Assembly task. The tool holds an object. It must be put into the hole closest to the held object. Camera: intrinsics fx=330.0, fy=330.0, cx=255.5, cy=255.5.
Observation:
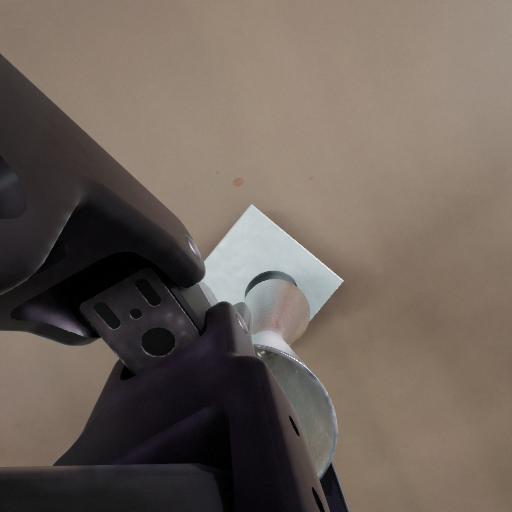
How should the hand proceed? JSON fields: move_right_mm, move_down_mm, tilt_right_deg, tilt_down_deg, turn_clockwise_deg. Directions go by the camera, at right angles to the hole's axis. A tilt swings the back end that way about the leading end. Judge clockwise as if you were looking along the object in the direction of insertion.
{"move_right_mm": 0.3, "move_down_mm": -1.7, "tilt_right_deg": 7, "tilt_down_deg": -4, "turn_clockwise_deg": 0}

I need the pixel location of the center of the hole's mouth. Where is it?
(273, 300)

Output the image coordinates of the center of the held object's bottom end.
(275, 312)

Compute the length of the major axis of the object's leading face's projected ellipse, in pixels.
68

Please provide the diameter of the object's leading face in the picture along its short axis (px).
65

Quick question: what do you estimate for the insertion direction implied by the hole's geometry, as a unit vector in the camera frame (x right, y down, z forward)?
[0.00, -0.03, 1.00]

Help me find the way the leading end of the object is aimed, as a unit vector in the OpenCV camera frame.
[0.12, -0.10, 0.99]

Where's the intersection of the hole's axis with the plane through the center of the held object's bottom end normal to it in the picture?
(276, 309)

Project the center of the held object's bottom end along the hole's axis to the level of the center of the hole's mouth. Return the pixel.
(272, 302)

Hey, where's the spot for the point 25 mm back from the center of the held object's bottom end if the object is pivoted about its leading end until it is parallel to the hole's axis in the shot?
(278, 321)
